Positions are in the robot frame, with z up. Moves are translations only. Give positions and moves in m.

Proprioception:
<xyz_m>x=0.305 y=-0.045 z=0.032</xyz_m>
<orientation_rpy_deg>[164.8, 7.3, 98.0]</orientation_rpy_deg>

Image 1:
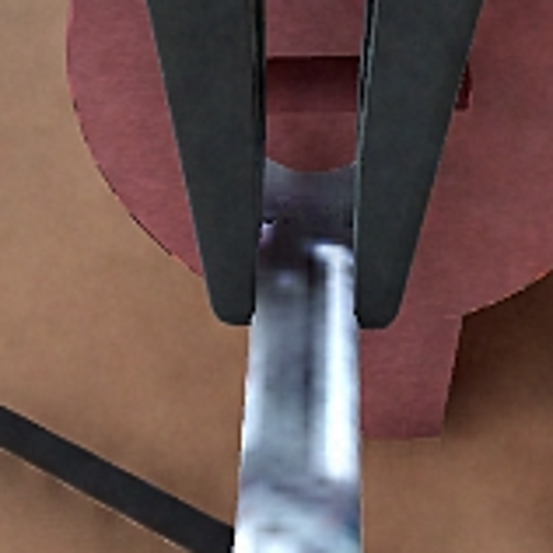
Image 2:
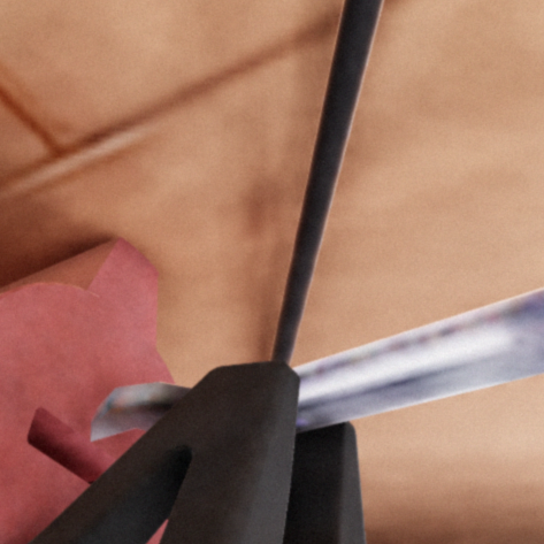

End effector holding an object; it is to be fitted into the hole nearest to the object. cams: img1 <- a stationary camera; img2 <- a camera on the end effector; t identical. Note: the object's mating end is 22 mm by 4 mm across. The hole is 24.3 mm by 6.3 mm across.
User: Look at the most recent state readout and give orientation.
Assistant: [164.8, 7.3, 98.0]
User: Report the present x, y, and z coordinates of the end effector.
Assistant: x=0.305 y=-0.045 z=0.032
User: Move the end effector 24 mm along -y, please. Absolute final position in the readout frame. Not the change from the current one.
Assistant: x=0.305 y=-0.069 z=0.032
